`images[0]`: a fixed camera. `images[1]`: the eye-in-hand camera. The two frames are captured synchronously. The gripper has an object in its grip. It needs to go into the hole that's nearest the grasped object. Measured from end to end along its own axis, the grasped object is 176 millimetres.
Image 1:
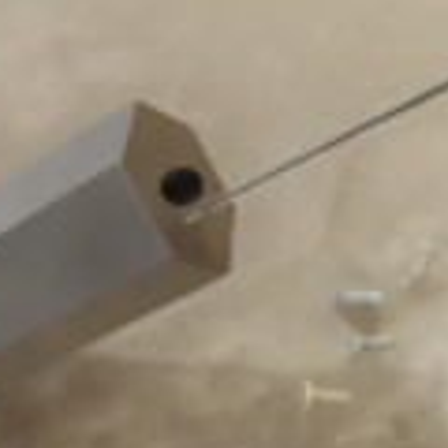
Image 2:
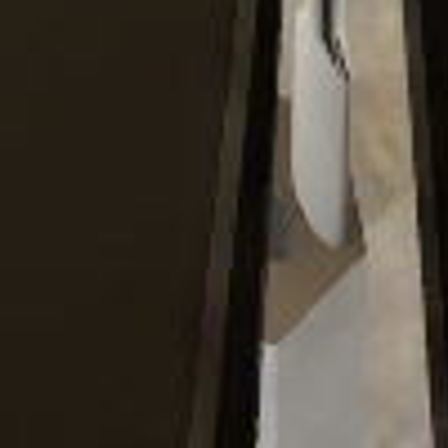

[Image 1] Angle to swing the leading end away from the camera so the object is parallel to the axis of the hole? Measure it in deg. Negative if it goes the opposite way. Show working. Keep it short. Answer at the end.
If it were straight, the object would be seen about 61° from end-on
It's seen about 61° from end-on
Its rear end leans 61 - 61 = 0°
Answer: 0

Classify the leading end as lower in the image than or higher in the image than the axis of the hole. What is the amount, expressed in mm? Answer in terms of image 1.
2.8 mm lower

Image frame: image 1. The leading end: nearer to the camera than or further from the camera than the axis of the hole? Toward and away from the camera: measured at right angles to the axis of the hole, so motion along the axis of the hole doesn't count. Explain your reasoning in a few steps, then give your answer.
Image 1: leading end at (181, 221), hole at (182, 186)
Image 2: leading end at (316, 229), hole at (253, 205)
Let g be the gap along the axis, d the offset away from image 1's camera, and s the offset downward in image 1
s ≈ 2.8 mm
In image 1 it looks -1.6 mm out along the axis: 0.89 g + 0.46 d - 0.01 s = -1.6
In image 2 it looks 4.8 mm across the axis (right is positive): -0.59 d + 0.81 s = 4.8
Solving: g = 0.5 mm, d = -4.3 mm
Answer: nearer
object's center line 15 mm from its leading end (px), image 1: (318, 149)
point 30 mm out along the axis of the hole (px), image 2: (248, 11)
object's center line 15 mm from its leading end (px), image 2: (319, 138)
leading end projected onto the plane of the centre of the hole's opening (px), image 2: (316, 232)
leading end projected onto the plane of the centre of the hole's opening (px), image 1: (177, 223)

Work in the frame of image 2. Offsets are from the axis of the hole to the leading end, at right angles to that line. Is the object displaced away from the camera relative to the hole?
No

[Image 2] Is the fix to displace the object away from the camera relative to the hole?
Yes
